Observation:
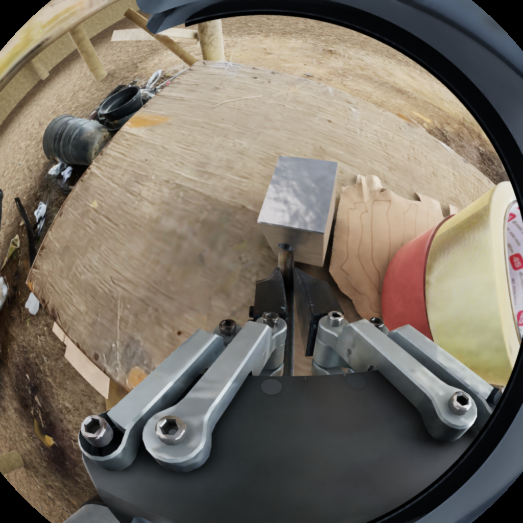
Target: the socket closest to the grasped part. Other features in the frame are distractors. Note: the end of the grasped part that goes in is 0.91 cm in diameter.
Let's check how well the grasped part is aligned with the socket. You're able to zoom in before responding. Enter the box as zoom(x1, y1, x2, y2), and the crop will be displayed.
zoom(220, 200, 320, 300)
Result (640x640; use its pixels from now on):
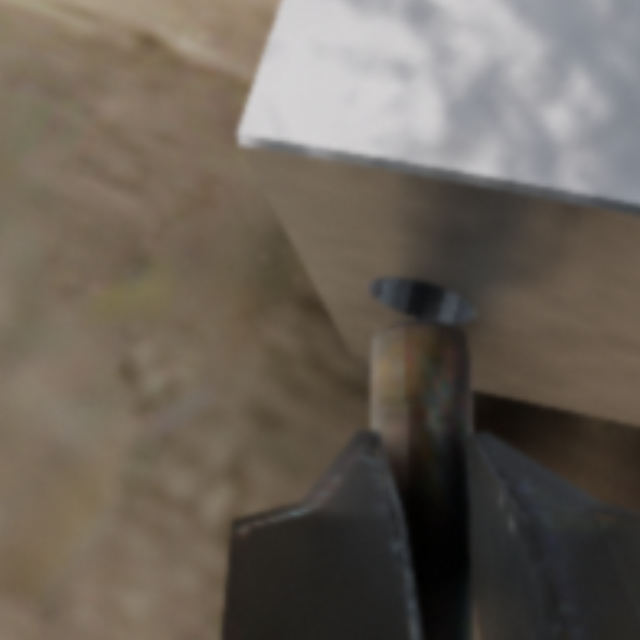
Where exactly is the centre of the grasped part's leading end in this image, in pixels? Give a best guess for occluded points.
(420,328)
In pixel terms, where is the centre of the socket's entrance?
(421,300)
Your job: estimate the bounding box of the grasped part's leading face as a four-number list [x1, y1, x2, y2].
[372, 313, 468, 342]
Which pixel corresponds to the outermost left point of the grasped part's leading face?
(373,327)
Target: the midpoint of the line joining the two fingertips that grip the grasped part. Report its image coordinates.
(417,453)
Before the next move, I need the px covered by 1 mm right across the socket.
11.2
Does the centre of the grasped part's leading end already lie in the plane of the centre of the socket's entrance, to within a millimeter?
Yes
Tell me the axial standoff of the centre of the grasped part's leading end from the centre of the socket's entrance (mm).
0.8 mm
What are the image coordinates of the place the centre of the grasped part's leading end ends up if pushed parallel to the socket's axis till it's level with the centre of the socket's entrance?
(422,319)
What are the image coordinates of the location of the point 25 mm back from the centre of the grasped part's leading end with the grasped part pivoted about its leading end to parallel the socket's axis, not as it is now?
(347,588)
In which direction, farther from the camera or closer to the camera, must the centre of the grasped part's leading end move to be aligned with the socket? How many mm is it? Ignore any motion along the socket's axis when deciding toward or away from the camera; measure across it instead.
Closer, 5.0 mm
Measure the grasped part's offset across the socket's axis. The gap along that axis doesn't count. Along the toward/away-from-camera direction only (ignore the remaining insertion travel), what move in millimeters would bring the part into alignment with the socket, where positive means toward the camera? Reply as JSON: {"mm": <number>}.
{"mm": 5.0}
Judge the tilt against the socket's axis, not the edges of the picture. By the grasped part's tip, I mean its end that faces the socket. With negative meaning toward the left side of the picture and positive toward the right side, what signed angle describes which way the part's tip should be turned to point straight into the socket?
+15.5°
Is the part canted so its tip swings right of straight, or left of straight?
Left
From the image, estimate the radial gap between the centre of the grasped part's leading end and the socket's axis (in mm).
5.1 mm
